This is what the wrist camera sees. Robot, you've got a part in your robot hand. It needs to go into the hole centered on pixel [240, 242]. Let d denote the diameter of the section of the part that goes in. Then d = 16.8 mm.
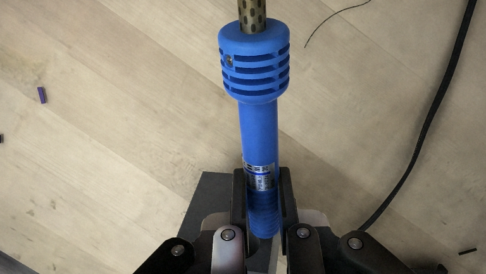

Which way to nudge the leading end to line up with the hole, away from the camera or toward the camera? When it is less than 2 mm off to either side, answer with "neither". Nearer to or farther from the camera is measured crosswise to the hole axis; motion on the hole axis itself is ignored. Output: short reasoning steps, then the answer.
Leading end at [264, 226], hole at [240, 242]
Gap along the axis ≈ 11.3 mm
Pushed straight in, it lands at [265, 239]
Its miss has a component of 1.5 px away from the camera
Scale that way ≈ 1.48 px/mm
Offset = 1.5 / 1.48 = 1.0 mm
Answer: neither
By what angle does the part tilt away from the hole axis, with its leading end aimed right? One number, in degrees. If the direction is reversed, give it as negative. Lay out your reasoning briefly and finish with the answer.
Leading end at [264, 226]
50 mm back along its center line: [260, 158]
If it were straight, that would be at [261, 156]
The difference has a component of 1.0 px left
At about 2.17 px/mm, that's 1.0 / 2.17 = 0.5 mm
Its rear end leans asin(0.5 / 50) = 1° that way, so its leading end points right
Answer: 1
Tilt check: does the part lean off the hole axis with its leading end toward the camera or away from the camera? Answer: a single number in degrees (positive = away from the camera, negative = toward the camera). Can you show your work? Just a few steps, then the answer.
Leading end at [264, 226]
50 mm back along its center line: [260, 158]
If it were straight, that would be at [261, 156]
The difference has a component of 2.1 px toward the camera
At about 1.41 px/mm, that's 2.1 / 1.41 = 1.5 mm
Its rear end leans asin(1.5 / 50) = 2° that way, so its leading end points away from the camera
Answer: 2
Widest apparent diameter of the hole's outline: 38 px
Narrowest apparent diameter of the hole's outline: 32 px
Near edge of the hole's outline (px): [241, 259]
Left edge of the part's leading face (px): [249, 227]
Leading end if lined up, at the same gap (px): [239, 229]
